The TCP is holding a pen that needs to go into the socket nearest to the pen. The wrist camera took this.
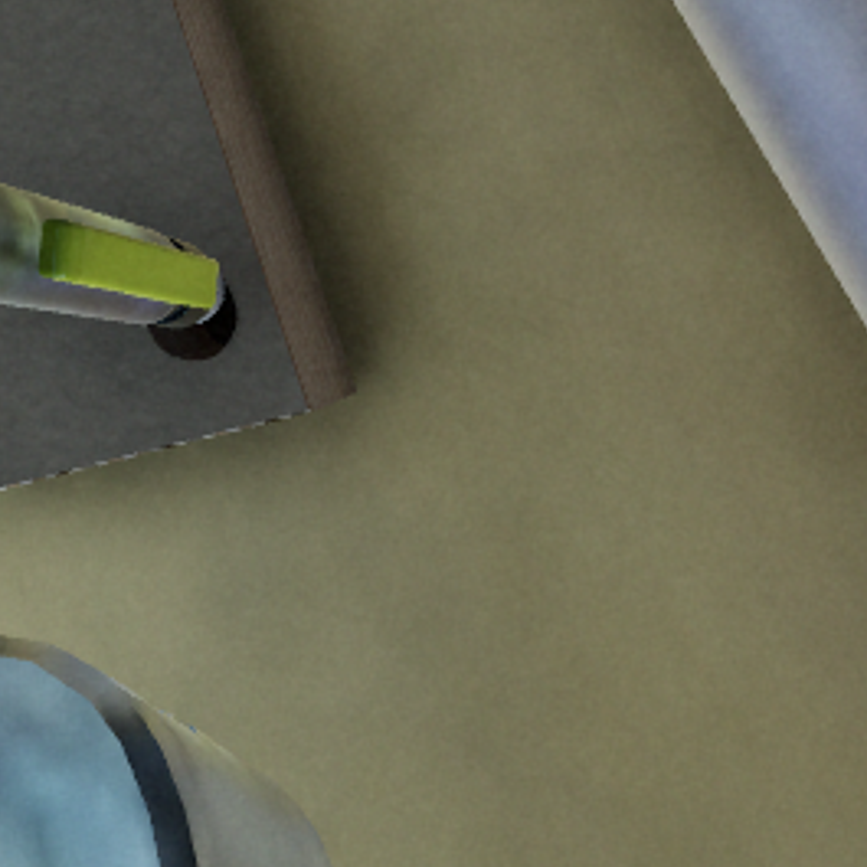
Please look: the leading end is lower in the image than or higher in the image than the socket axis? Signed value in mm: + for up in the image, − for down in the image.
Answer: 2

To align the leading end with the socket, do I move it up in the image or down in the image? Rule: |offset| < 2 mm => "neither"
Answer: down

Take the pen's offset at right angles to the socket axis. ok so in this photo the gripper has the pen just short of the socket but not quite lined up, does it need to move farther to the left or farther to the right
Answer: farther to the left

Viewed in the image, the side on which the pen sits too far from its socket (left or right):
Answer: Right

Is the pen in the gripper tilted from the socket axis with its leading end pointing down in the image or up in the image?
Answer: down

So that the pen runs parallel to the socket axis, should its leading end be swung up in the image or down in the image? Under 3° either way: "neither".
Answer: up
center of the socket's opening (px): [189, 311]
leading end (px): [191, 287]
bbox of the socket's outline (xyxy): [143, 263, 236, 360]
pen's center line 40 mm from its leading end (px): [47, 254]
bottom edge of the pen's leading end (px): [192, 324]
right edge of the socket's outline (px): [237, 312]
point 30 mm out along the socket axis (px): [97, 324]
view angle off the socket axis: 15°

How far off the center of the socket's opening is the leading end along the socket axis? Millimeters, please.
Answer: Unclear when looking along the axis: about 5 to 25 mm. A side view would help.
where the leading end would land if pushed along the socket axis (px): [213, 285]
